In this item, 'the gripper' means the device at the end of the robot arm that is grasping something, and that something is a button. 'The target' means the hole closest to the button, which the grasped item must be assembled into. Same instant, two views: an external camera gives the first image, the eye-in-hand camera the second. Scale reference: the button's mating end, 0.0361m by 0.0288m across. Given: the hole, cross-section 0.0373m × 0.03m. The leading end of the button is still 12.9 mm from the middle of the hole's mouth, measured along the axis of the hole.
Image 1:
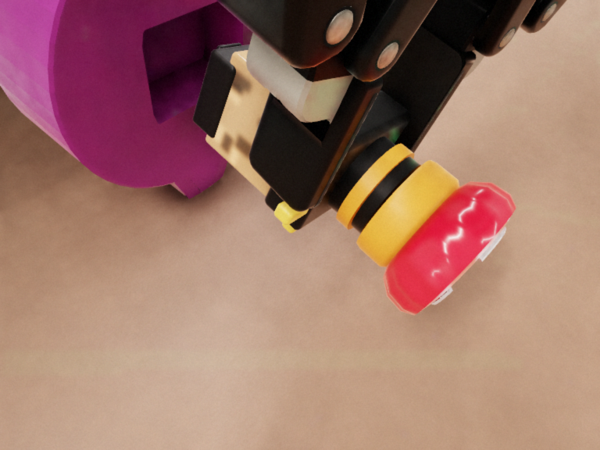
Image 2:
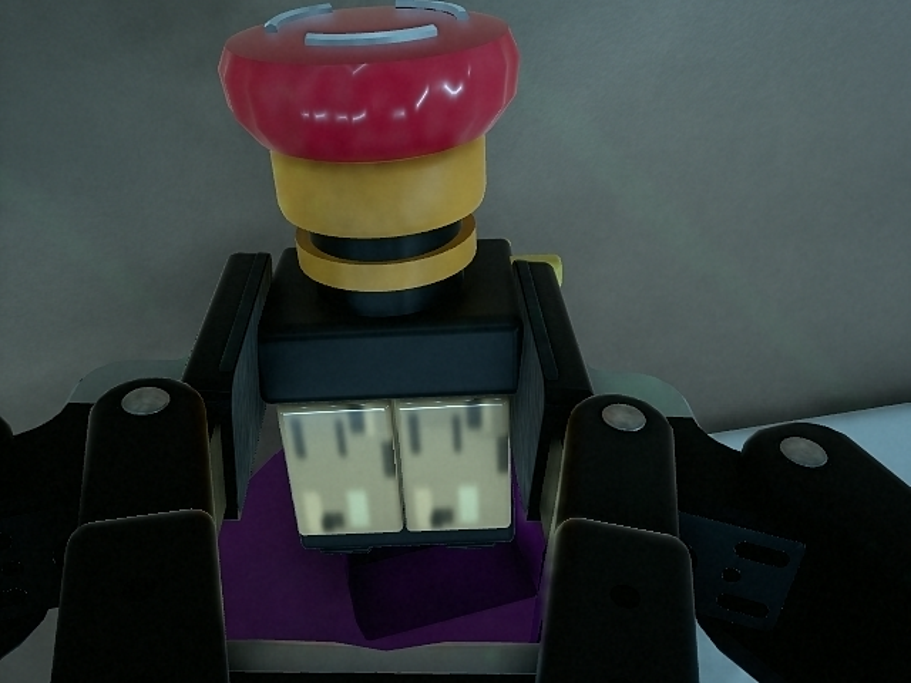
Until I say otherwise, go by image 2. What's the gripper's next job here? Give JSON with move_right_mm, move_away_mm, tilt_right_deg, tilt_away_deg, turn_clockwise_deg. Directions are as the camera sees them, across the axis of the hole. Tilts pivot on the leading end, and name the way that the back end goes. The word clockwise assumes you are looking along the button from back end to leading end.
{"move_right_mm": 5.1, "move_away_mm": 0.0, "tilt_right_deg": -1, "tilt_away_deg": -9, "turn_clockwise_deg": -15}

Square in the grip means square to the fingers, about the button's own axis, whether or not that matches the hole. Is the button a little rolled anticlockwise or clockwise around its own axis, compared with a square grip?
clockwise
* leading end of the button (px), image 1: (242, 74)
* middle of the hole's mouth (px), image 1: (199, 59)
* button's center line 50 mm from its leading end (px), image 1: (368, 181)
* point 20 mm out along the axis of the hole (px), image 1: (247, 89)
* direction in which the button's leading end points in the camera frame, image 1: [-0.71, -0.66, 0.23]
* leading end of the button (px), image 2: (410, 507)
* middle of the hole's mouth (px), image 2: (442, 549)
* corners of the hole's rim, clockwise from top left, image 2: (332, 513), (510, 470), (563, 588), (360, 643)
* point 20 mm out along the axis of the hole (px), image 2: (437, 478)
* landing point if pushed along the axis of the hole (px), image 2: (415, 552)
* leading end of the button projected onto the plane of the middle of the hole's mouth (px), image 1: (211, 56)

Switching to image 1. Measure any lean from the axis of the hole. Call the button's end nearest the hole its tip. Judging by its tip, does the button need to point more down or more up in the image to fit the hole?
down
